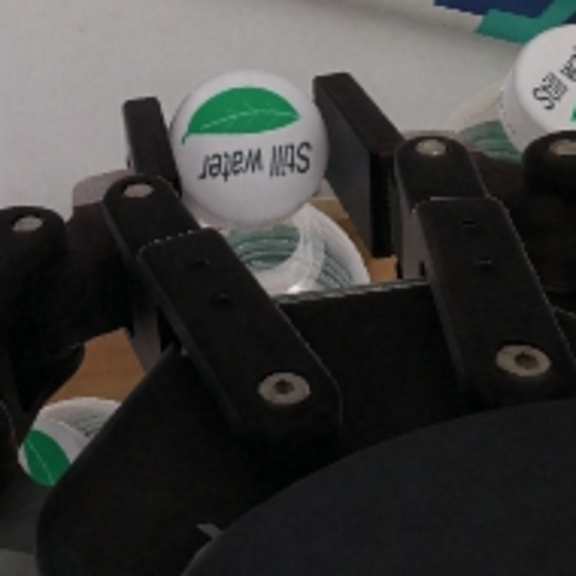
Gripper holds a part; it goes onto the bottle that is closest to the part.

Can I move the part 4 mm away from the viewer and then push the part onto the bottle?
No. That move goes the wrong way. Swing the part's top 7.8° to the left and 14.3° away from the viewer, pivoting on its leading end. Shift the part 4 mm toward the viewer. Then slide it straight on.
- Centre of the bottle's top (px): (255, 227)
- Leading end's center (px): (240, 156)
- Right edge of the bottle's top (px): (309, 218)
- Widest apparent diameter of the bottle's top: 108 px
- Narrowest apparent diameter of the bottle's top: 101 px
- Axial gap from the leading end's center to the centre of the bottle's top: 35 mm
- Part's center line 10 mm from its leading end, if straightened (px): (236, 138)
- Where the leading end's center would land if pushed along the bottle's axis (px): (250, 210)
